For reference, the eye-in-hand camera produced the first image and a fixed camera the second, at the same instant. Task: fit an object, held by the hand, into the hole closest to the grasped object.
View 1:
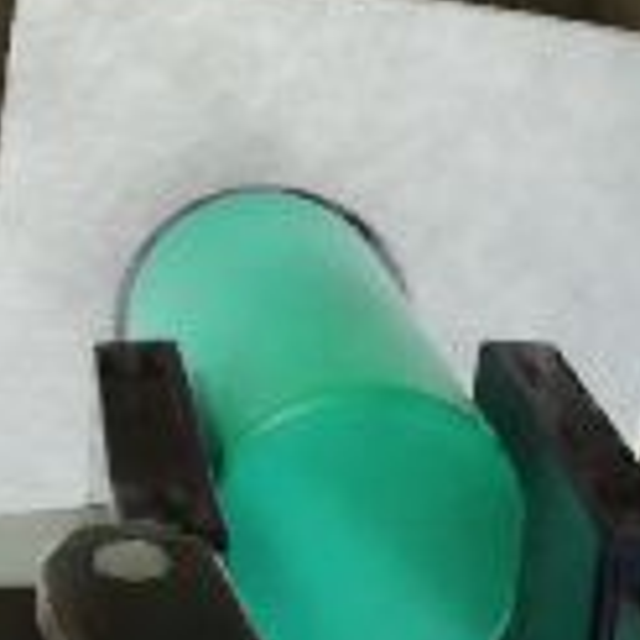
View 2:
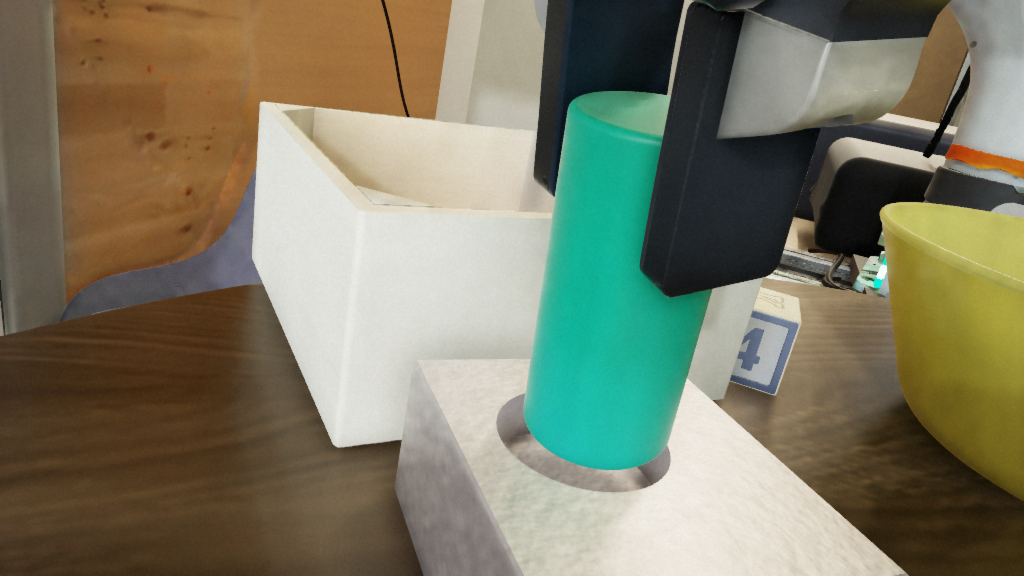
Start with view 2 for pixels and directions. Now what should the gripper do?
Tilt the object's back end 2° right and 9° away from the camera, pivoting on its leading end. Shift the object 2.4 mm towards the camera. Then slide it straight in.
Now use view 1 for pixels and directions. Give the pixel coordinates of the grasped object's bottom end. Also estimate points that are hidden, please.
(259, 321)
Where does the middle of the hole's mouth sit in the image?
(265, 343)
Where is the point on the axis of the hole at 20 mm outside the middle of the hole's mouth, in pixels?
(274, 382)
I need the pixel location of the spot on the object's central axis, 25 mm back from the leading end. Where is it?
(291, 403)
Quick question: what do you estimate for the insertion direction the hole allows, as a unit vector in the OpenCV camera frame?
[0.09, -0.23, 0.97]
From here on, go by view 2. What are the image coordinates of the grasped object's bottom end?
(595, 420)
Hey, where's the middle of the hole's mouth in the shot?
(583, 435)
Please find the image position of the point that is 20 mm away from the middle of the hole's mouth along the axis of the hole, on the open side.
(607, 342)
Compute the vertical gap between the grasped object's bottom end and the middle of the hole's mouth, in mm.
2.4
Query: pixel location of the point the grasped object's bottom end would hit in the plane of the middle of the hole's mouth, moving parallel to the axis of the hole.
(592, 431)
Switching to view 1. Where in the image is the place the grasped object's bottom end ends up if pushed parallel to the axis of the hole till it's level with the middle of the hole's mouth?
(259, 317)
